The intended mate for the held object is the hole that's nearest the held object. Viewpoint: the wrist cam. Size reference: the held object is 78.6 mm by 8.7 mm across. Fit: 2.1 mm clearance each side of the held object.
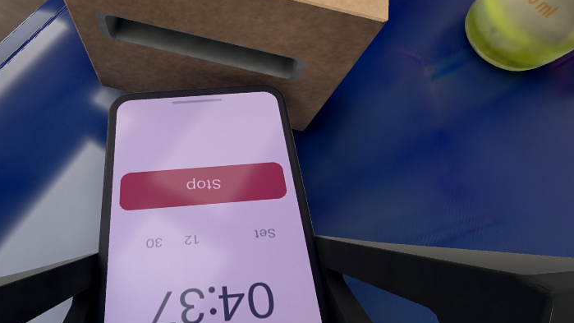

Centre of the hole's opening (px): (201, 48)
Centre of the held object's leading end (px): (197, 93)
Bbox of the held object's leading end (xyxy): [120, 83, 270, 102]
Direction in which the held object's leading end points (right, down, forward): [-0.09, -0.91, 0.40]
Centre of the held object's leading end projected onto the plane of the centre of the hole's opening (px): (202, 71)
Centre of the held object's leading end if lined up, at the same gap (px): (195, 72)
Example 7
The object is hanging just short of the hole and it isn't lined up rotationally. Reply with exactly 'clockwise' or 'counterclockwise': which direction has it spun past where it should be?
counterclockwise
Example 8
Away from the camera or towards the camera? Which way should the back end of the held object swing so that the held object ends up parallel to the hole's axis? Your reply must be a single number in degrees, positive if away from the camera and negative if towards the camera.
9
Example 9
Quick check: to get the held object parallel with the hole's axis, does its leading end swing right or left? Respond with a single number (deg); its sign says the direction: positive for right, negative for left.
14
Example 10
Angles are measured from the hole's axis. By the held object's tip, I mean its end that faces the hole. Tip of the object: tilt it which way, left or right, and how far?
14° to the right
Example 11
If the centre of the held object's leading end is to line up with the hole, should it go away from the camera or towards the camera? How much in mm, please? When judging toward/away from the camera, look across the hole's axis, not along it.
14.3 mm towards
